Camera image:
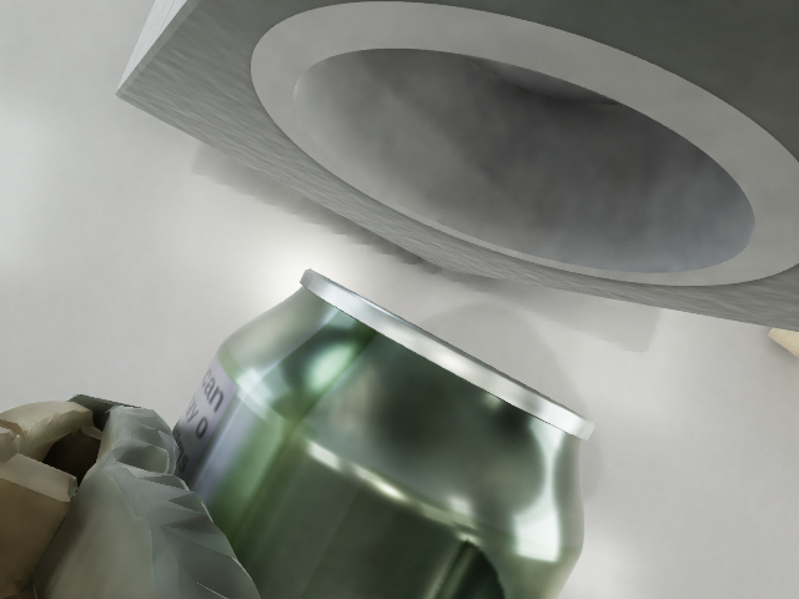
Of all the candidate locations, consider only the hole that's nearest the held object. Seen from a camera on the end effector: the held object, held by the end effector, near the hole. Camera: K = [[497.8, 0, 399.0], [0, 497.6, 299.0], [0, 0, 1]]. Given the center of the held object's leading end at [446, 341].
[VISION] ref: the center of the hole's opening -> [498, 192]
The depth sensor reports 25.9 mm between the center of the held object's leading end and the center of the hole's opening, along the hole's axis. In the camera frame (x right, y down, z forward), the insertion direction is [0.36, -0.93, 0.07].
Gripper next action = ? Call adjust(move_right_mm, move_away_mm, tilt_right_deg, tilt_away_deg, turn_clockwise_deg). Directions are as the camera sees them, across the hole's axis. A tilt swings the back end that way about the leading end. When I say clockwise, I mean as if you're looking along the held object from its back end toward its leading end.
adjust(-0.5, -5.5, 8, -1, 0)
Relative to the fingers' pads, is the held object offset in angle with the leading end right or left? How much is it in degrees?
1.6° left
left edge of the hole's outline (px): [302, 126]
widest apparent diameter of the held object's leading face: 329 px
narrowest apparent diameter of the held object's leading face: 5 px
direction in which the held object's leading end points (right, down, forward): [0.48, -0.88, 0.03]
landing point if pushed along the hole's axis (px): [497, 203]
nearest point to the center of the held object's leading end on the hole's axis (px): [443, 340]
